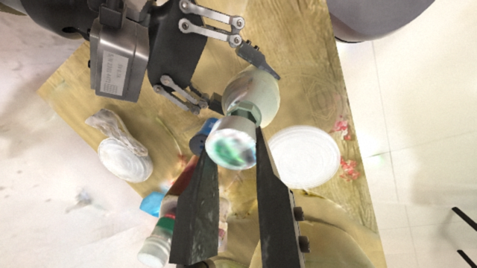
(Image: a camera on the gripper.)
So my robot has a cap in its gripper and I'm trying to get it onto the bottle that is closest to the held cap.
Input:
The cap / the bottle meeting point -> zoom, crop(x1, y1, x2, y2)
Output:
crop(190, 80, 290, 180)
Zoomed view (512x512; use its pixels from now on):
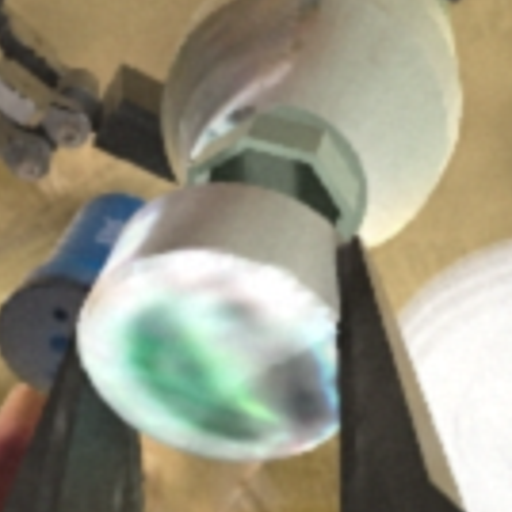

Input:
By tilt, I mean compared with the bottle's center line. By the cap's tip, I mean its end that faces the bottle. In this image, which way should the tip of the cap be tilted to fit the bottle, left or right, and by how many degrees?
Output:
Right, 4 degrees

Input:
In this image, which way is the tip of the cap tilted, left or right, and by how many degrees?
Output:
Left, 4 degrees

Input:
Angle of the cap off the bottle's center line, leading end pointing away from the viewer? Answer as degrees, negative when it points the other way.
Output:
-9

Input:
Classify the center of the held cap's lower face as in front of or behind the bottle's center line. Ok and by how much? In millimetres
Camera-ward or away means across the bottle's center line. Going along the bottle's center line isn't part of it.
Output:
0.4 mm in front

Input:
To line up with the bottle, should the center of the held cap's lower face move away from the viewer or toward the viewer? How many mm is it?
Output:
0.4 mm away

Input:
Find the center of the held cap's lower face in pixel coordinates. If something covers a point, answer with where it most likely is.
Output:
(239, 289)

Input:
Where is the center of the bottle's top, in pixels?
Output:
(262, 223)

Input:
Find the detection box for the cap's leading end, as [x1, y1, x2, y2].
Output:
[114, 179, 368, 380]

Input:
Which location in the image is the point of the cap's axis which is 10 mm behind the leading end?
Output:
(224, 346)

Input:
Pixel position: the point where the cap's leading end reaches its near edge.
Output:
(278, 186)

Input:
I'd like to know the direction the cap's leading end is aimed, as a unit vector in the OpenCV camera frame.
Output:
[0.15, -0.61, 0.78]

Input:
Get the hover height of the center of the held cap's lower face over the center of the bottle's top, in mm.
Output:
19.4

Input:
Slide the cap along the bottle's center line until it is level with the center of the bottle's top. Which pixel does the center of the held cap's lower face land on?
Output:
(264, 221)

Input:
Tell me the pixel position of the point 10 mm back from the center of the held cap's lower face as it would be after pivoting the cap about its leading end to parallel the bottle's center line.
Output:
(222, 334)

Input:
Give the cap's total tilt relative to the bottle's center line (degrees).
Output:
9
